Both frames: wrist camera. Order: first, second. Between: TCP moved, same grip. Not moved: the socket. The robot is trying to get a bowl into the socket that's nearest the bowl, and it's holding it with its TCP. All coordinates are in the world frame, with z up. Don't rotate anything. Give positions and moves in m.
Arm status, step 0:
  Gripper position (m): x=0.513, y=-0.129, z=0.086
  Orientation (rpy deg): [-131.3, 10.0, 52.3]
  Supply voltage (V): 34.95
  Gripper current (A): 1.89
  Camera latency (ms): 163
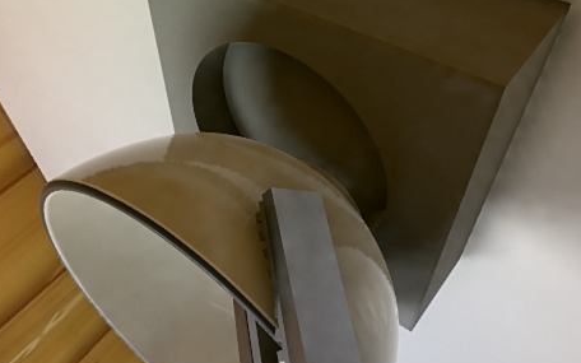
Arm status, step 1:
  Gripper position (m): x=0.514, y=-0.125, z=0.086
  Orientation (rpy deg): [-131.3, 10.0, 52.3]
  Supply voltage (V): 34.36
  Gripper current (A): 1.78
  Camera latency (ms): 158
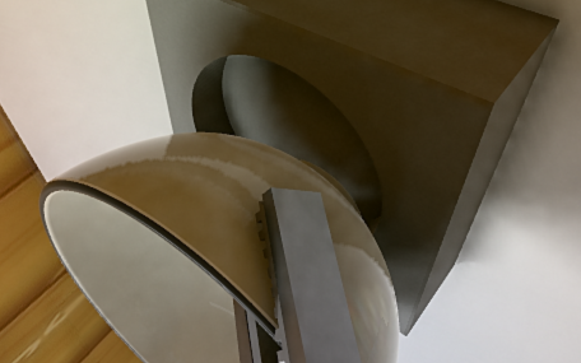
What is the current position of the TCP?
x=0.514, y=-0.125, z=0.086
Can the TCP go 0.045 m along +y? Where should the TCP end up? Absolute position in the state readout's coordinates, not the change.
x=0.514, y=-0.080, z=0.086
